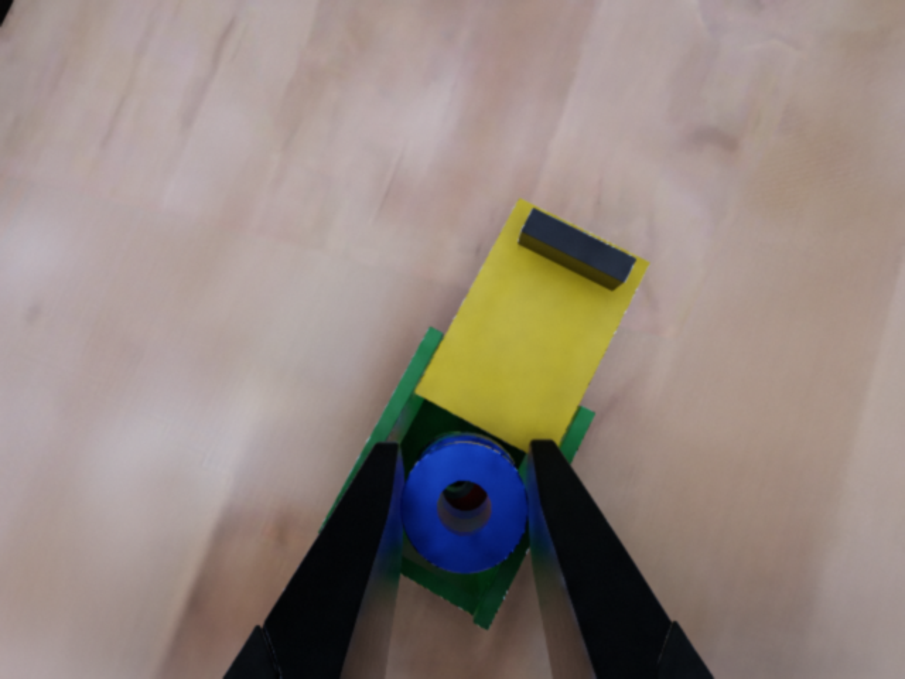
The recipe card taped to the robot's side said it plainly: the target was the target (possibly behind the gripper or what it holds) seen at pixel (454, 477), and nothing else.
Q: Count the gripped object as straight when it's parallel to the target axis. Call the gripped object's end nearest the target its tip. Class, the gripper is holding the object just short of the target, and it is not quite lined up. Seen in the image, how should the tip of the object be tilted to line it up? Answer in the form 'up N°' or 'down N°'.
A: down 4°
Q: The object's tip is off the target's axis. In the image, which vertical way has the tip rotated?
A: Up
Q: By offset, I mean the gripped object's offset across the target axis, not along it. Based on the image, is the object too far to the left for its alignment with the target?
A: No
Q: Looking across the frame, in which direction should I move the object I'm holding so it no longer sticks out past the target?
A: To the left.
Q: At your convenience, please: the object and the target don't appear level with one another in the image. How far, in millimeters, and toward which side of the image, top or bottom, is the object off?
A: Toward the top, 1 mm
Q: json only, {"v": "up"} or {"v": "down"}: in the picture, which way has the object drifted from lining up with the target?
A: {"v": "up"}
